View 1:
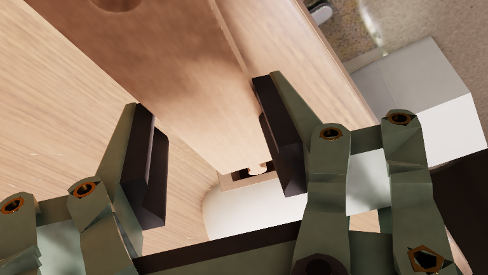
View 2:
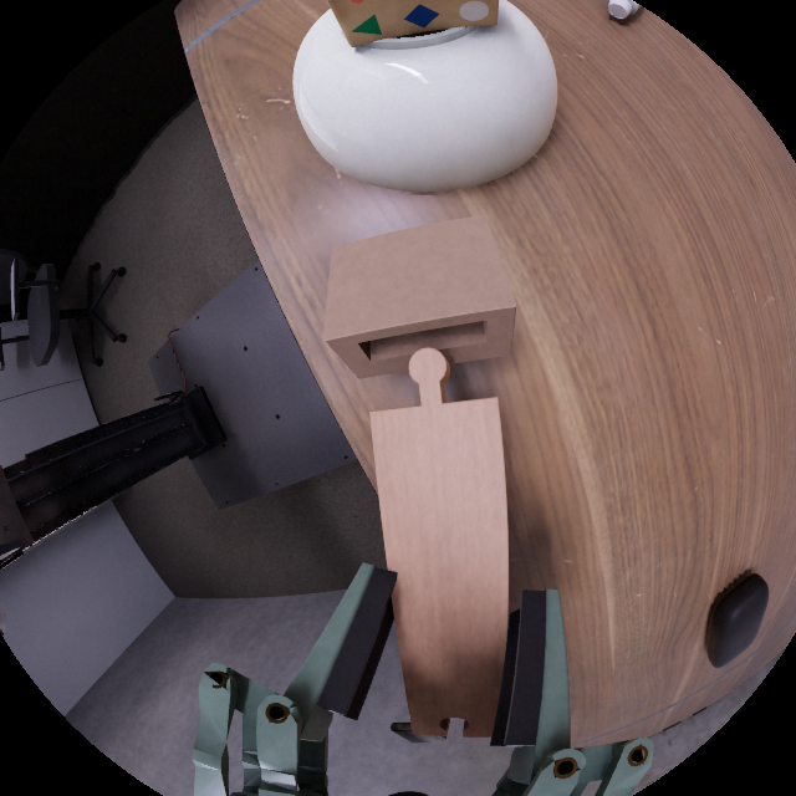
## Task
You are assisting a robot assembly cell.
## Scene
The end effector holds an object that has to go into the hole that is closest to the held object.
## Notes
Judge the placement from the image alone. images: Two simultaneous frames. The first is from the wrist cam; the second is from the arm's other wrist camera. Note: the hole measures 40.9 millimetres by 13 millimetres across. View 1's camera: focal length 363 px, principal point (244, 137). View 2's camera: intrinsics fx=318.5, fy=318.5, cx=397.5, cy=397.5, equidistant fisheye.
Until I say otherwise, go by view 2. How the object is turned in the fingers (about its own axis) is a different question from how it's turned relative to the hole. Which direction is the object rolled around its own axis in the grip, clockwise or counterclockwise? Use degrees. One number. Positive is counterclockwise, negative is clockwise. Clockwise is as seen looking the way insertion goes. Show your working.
Across its leading end, its midline runs from (416, 352) to (440, 349)
Square in the fingers, that would run from (416, 352) to (440, 349)
So it's rolled about 0°
Answer: 0
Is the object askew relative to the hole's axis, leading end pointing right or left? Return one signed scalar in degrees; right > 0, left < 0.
-1
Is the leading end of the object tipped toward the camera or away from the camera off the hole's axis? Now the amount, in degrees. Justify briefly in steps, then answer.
If it were straight, the object would be seen about 60° from end-on
It's seen about 78° from end-on
Its back end leans 78 - 60 = 18° away from the camera, so its leading end points toward the camera
Answer: 18° toward
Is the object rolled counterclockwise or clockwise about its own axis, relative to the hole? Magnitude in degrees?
2° counterclockwise
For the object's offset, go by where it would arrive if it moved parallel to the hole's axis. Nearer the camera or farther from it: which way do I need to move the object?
Farther from it.
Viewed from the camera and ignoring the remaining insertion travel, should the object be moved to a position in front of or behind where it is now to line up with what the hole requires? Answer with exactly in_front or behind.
behind
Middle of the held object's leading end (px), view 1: (258, 166)
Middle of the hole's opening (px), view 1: (260, 163)
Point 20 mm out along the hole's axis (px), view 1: (254, 164)
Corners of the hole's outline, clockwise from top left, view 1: (227, 162), (288, 145), (294, 165), (232, 181)
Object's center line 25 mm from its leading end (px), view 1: (247, 153)
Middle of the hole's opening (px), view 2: (424, 341)
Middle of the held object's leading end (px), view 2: (428, 350)
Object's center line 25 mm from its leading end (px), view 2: (437, 431)
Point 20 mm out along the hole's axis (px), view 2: (430, 399)
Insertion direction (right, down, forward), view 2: [-0.05, -0.93, 0.38]
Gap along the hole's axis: 4.3 mm
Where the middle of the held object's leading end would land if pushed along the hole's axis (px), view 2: (426, 339)
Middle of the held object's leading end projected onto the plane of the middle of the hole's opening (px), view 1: (259, 166)
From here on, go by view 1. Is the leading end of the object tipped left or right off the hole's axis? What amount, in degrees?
3° right
